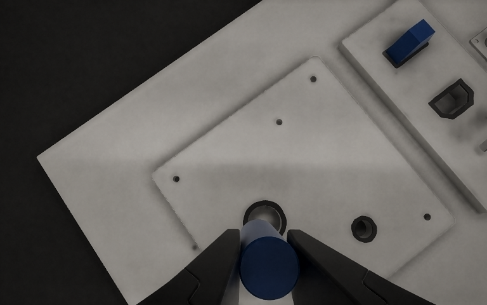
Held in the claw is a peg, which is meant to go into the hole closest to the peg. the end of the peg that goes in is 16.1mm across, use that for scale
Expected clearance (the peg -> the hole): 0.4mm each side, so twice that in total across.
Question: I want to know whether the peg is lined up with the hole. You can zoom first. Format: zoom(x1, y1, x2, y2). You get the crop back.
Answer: zoom(200, 160, 300, 260)
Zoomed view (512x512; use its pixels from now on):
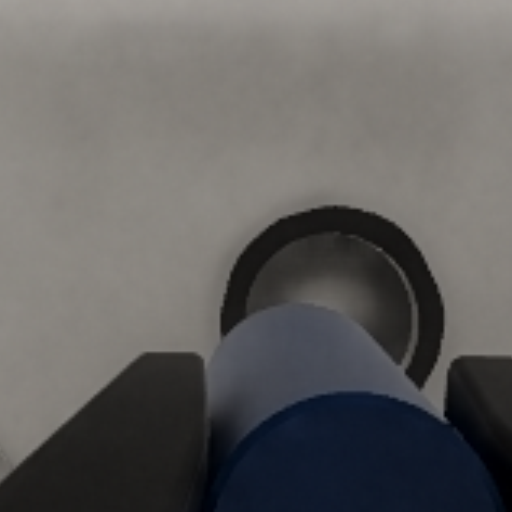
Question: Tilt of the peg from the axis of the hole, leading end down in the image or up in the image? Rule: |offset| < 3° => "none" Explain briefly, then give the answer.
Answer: Leading end at (298, 404)
30 mm back along its center line: (328, 479)
If it were straight, that would be at (307, 448)
The difference has a component of 31.1 px down in the image
At about 16.62 px/mm, that's 31.1 / 16.62 = 1.9 mm
Its back end leans asin(1.9 / 30) = 4° that way, so its leading end points up in the image
Final answer: up
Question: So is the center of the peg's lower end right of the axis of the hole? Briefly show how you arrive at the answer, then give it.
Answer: Leading end at (298, 404), hole at (331, 321)
Gap along the axis ≈ 28.4 mm
Pushed straight in, it lands at (293, 377)
Its miss has a component of 39.2 px left
Scale that way ≈ 10.22 px/mm
Offset = 39.2 / 10.22 = 3.8 mm
Final answer: no
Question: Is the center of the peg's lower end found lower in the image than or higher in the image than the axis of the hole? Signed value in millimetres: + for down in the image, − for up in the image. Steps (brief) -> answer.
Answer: Leading end at (298, 404), hole at (331, 321)
Gap along the axis ≈ 28.4 mm
Pushed straight in, it lands at (293, 377)
Its miss has a component of 55.8 px down in the image
Scale that way ≈ 10.53 px/mm
Offset = 55.8 / 10.53 = 5.3 mm
Final answer: 5.3
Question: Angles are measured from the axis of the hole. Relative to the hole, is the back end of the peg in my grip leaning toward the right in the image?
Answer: Yes
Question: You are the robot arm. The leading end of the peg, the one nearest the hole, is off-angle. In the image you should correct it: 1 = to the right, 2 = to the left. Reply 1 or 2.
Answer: 1
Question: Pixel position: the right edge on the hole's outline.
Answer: (419, 321)
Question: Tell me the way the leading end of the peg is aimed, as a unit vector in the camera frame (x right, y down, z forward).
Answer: [-0.02, 0.11, 0.99]
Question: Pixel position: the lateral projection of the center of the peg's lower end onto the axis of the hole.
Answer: (345, 336)
